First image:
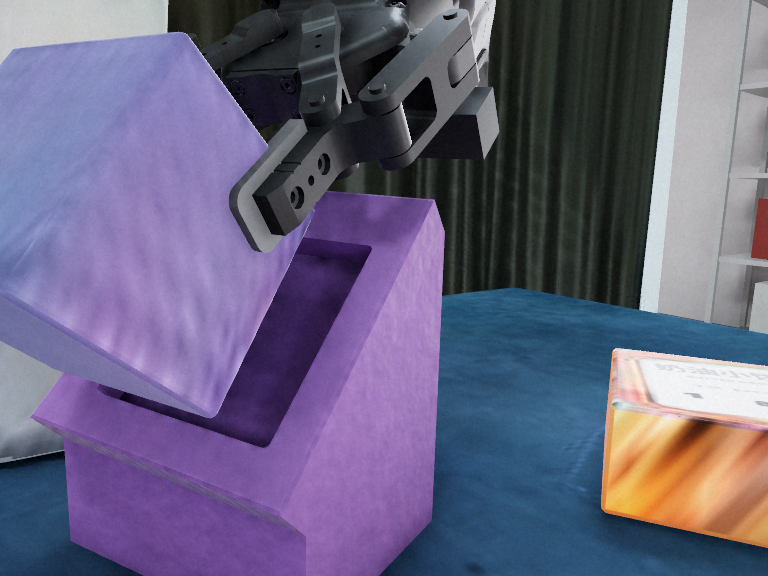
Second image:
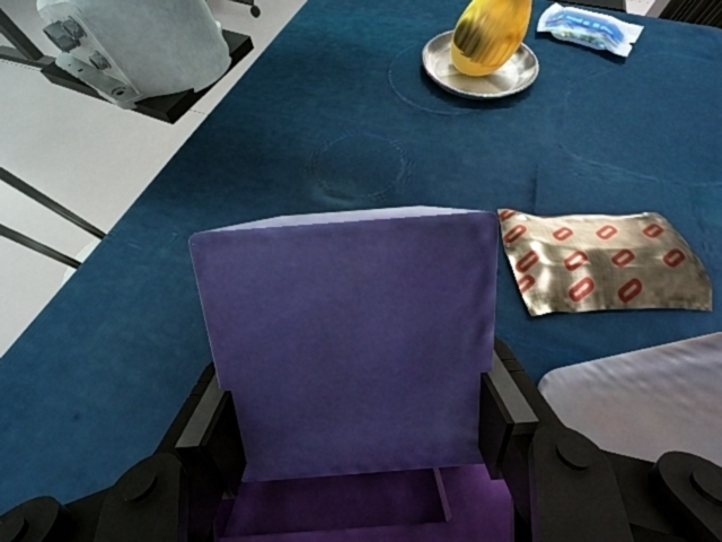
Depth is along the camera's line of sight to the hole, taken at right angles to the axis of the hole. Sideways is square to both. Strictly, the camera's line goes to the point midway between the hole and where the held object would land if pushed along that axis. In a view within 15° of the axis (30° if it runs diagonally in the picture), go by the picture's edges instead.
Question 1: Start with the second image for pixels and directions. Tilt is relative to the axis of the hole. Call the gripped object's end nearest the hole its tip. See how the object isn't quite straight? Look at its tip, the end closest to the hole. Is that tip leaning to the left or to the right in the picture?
Left

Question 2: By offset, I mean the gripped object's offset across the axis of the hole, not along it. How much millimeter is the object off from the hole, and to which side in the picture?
11.6 mm to the right

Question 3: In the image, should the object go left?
Yes

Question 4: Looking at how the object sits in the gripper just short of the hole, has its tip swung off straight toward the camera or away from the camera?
Its tip has swung 7° toward the camera.

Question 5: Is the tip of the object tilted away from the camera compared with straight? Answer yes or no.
no
